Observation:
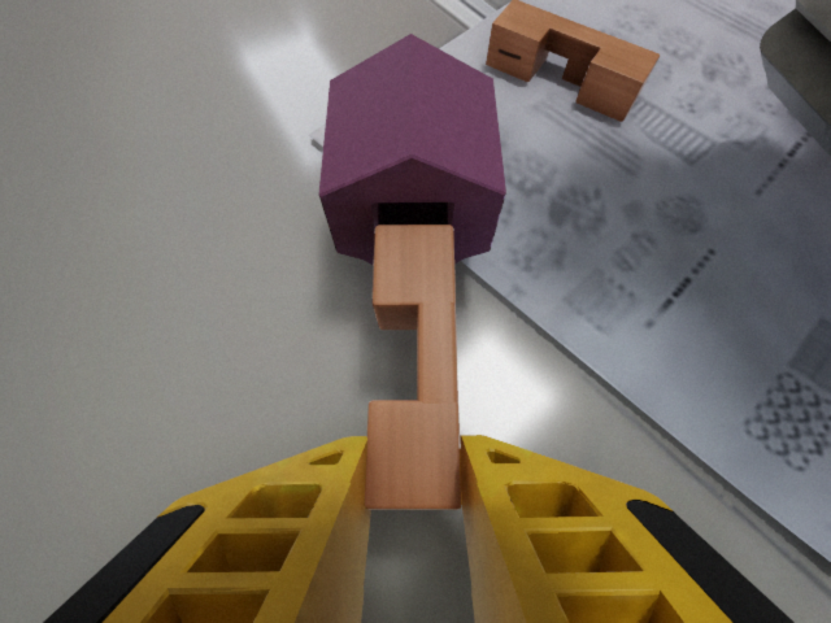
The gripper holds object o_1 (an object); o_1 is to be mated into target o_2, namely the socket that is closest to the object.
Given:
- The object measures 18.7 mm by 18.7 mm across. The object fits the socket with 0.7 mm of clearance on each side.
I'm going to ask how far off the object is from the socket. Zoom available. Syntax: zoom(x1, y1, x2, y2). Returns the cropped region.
zoom(200, 130, 600, 530)
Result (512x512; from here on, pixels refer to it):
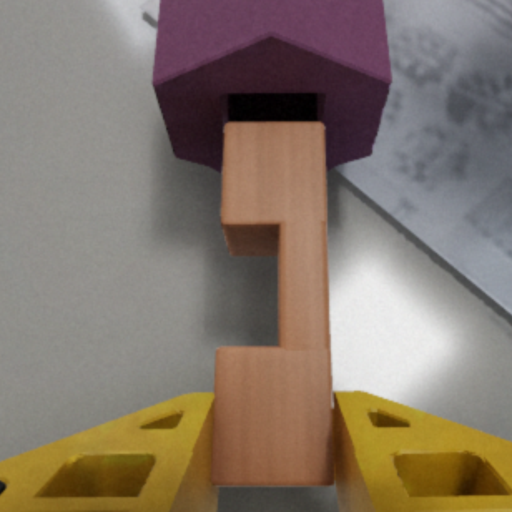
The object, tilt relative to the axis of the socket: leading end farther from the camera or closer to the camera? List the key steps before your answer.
If it were straight, the object would be seen about 57° from end-on
It's seen about 61° from end-on
Its back end leans 61 - 57 = 4° farther from the camera, so its leading end points closer to the camera
So: closer
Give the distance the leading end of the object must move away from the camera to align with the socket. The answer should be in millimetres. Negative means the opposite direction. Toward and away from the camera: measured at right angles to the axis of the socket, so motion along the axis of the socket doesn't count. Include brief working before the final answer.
Leading end at [275, 144], socket at [272, 124]
Gap along the axis ≈ 4.7 mm
Pushed straight in, it lands at [274, 125]
Its miss has a component of 0.6 px farther from the camera
Scale that way ≈ 2.87 px/mm
Offset = 0.6 / 2.87 = 0.2 mm
So: -0.2
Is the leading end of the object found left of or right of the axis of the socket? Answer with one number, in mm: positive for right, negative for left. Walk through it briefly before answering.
Leading end at [275, 144], socket at [272, 124]
Gap along the axis ≈ 4.7 mm
Pushed straight in, it lands at [274, 125]
Its miss has a component of 2.0 px right
Scale that way ≈ 4.94 px/mm
Offset = 2.0 / 4.94 = 0.4 mm
So: +0.4
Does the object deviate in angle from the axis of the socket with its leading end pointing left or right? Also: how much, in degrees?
right, 1 degree
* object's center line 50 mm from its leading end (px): [273, 406]
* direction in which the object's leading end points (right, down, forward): [0.00, -0.94, 0.35]
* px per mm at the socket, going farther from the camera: 2.9
